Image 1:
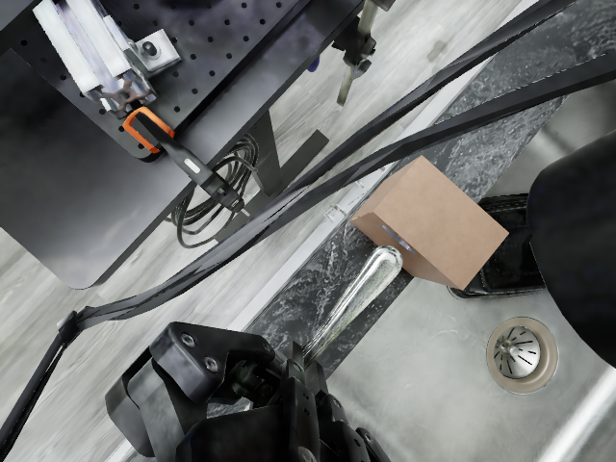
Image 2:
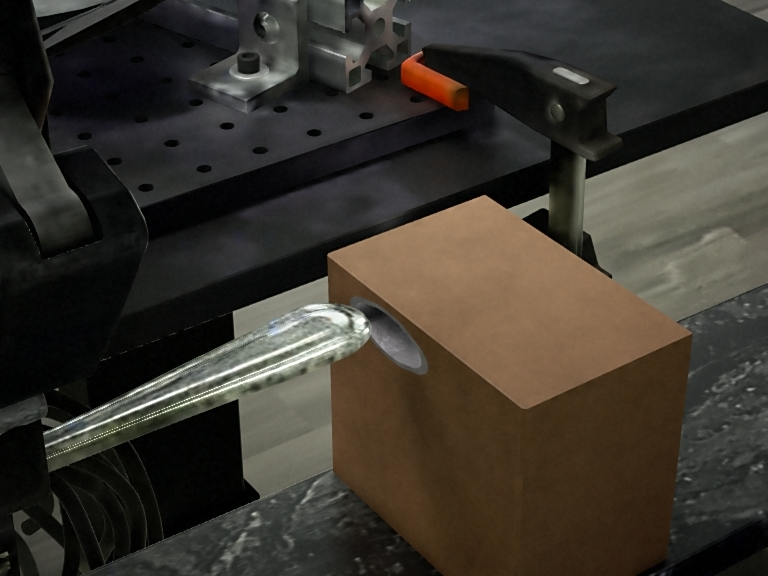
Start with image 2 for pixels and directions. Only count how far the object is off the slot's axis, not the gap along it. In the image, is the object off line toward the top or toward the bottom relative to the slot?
Toward the top
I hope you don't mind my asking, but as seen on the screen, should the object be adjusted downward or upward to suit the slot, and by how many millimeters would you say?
Downward, 7 mm
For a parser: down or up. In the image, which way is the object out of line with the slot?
up
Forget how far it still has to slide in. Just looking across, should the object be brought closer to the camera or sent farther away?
farther away
